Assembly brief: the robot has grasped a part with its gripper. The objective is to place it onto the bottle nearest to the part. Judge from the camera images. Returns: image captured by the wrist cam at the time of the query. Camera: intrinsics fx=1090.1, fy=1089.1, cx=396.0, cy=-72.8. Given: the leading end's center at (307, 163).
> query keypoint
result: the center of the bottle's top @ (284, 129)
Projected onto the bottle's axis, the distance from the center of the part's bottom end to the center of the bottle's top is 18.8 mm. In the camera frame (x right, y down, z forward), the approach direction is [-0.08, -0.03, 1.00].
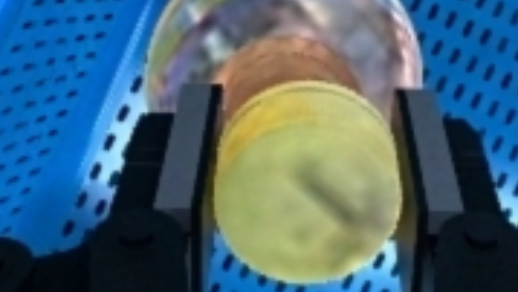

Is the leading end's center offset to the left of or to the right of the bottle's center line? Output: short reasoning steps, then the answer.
Leading end at (307, 163), bottle at (284, 129)
Gap along the axis ≈ 18.8 mm
Pushed straight on, it lands at (306, 138)
Its miss has a component of 22.4 px right
Scale that way ≈ 5.4 px/mm
Offset = 22.4 / 5.4 = 4.1 mm
Answer: right
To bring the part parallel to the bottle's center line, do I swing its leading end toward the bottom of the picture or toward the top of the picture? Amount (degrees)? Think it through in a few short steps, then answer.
Leading end at (307, 163)
10 mm back along its center line: (307, 192)
If it were straight, that would be at (307, 178)
The difference has a component of 14.6 px toward the bottom of the picture
At about 6.19 px/mm, that's 14.6 / 6.19 = 2.4 mm
Its back end leans asin(2.4 / 10) = 14° that way, so its leading end points toward the top of the picture
Answer: 14 degrees down
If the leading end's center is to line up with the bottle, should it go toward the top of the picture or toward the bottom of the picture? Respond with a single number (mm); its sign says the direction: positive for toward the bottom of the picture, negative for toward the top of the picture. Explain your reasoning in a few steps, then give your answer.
Leading end at (307, 163), bottle at (284, 129)
Gap along the axis ≈ 18.8 mm
Pushed straight on, it lands at (306, 138)
Its miss has a component of 9.2 px toward the bottom of the picture
Scale that way ≈ 5.34 px/mm
Offset = 9.2 / 5.34 = 1.7 mm
Answer: -1.7
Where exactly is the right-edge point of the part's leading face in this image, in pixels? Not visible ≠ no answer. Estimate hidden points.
(396, 161)
